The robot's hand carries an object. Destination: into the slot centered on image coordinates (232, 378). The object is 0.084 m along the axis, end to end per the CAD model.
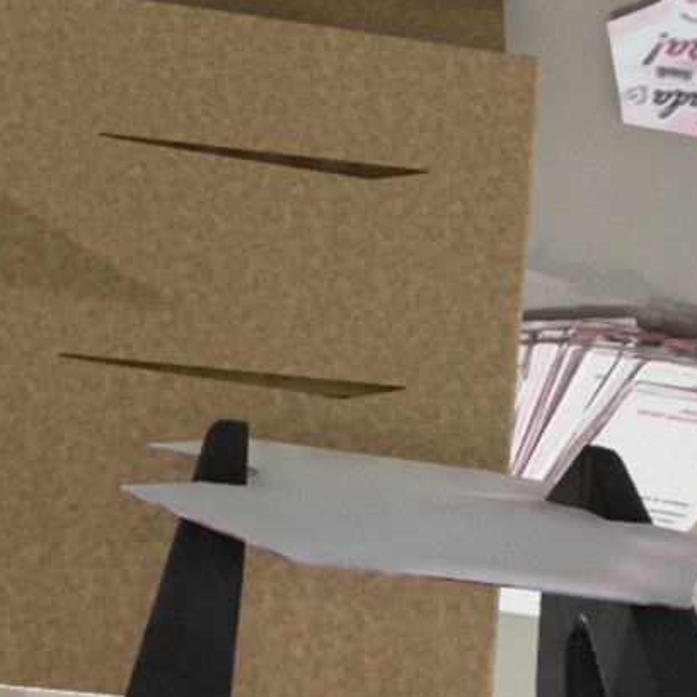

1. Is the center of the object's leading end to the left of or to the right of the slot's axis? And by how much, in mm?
16.4 mm right
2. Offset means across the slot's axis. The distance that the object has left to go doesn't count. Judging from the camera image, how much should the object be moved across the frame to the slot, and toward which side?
16.4 mm toward the left
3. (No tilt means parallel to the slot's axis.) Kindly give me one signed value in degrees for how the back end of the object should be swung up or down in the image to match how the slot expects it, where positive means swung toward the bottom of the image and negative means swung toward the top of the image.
-9°
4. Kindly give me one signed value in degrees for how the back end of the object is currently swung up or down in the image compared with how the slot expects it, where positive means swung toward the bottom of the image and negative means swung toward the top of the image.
+9°
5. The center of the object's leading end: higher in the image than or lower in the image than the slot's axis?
Lower
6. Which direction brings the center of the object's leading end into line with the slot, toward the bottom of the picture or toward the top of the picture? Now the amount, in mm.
10.8 mm up
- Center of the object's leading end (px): [363, 454]
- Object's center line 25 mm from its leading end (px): [387, 478]
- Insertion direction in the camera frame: [-0.14, 0.30, 0.94]
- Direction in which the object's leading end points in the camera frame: [-0.14, 0.14, 0.98]
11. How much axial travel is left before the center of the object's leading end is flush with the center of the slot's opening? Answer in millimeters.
Can't tell exactly from nearly end-on: roughly 10 to 31 mm. A side view would help.
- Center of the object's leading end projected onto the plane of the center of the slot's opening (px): [352, 462]
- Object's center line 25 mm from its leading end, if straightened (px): [387, 439]
